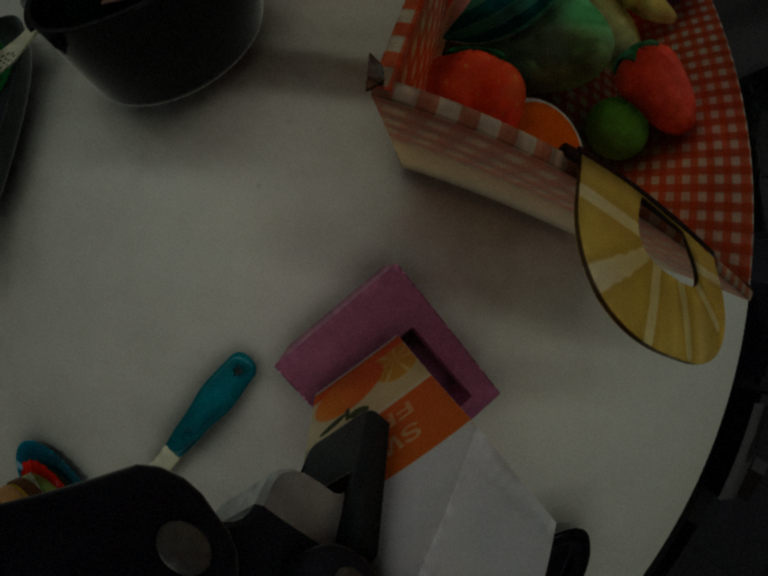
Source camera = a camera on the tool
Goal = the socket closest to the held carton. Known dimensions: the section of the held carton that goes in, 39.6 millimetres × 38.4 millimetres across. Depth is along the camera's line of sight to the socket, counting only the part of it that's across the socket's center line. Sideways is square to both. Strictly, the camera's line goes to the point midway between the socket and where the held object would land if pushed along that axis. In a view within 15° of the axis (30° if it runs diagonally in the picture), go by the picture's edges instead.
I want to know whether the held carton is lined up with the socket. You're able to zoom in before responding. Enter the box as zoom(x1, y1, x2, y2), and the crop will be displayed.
zoom(140, 136, 580, 576)
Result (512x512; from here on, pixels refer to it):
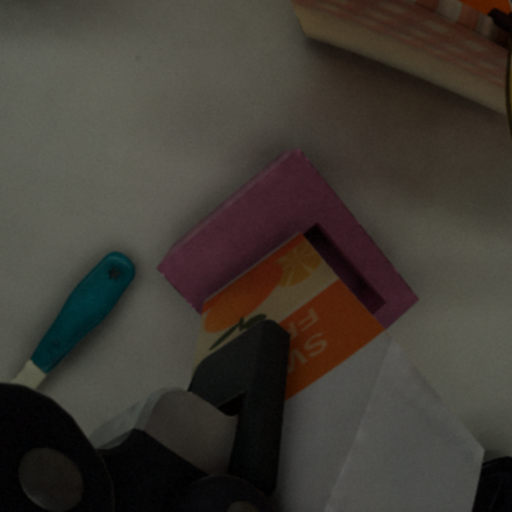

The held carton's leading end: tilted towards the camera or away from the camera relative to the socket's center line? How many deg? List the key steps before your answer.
Leading end at (286, 306)
50 mm back along its center line: (319, 391)
If it were straight, that would be at (317, 386)
The difference has a component of 5.0 px away from the camera
At about 3.57 px/mm, that's 5.0 / 3.57 = 1.4 mm
Its back end leans asin(1.4 / 50) = 2° that way, so its leading end points towards the camera
Final answer: 2° towards

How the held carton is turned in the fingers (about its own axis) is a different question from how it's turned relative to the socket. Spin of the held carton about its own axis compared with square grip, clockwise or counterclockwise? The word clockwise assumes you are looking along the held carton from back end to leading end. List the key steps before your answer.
Across its leading end, its midline runs from (240, 340) to (332, 271)
Square in the fingers, that would run from (244, 343) to (329, 267)
So it's rolled about 6° clockwise
Final answer: clockwise

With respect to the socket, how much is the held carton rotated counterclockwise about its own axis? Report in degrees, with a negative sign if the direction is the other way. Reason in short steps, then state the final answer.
Across its leading end, its midline runs from (240, 340) to (332, 271)
Matched to the socket, that would run from (242, 341) to (331, 269)
So it's rolled about 2° clockwise
Final answer: -2

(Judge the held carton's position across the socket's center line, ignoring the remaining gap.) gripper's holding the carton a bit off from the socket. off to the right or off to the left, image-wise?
to the left

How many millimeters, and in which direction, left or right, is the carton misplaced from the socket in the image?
7.0 mm, left
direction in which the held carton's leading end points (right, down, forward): [-0.14, -0.07, 0.99]
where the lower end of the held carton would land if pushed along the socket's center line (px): (285, 305)
